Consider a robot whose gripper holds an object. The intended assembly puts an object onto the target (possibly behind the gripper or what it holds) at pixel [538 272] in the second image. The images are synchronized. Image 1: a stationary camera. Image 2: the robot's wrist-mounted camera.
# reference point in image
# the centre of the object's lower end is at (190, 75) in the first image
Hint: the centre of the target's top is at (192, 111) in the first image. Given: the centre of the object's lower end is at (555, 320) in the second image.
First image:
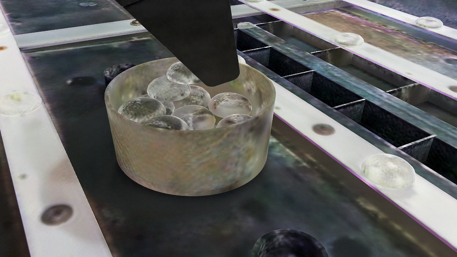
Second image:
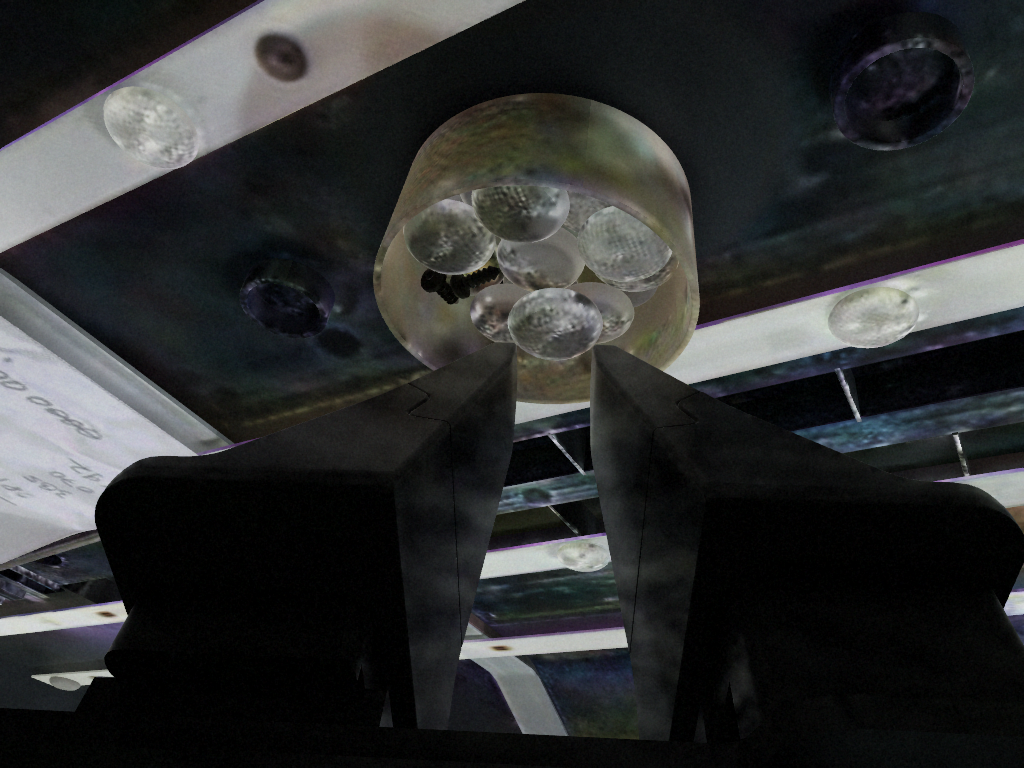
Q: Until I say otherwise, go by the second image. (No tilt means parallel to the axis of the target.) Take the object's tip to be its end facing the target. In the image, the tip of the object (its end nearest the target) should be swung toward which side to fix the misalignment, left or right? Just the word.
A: right
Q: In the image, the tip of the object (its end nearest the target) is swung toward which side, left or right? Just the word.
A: left
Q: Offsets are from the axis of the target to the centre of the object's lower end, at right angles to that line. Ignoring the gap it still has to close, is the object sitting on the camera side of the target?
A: Yes
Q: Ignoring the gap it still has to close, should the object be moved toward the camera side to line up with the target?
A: No
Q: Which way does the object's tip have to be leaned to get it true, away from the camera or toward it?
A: Toward
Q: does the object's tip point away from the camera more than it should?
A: yes
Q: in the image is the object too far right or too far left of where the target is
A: too far right
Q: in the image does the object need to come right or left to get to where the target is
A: left
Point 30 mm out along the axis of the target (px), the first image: (189, 23)
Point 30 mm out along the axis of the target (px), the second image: (518, 411)
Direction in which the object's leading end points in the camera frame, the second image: [0.06, -0.78, 0.63]
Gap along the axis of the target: 0.0111 m
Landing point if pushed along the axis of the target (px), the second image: (561, 272)
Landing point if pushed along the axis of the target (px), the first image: (191, 105)
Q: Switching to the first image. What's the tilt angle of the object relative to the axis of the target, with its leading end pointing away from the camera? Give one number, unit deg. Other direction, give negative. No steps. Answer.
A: -4
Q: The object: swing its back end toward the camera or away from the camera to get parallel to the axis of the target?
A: Toward
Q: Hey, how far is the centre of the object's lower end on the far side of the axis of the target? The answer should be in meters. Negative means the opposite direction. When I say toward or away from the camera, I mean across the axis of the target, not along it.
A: 0.0039
